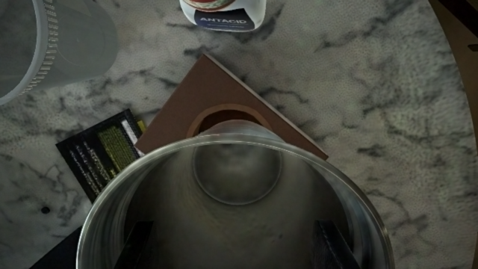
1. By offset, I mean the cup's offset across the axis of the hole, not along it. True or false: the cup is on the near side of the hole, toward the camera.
True
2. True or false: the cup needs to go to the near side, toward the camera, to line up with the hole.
False
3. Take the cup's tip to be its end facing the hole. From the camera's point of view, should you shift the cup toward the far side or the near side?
The far side
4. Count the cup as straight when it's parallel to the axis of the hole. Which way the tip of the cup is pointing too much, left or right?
It points too much to the left.
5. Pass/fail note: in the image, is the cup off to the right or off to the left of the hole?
Off to the right
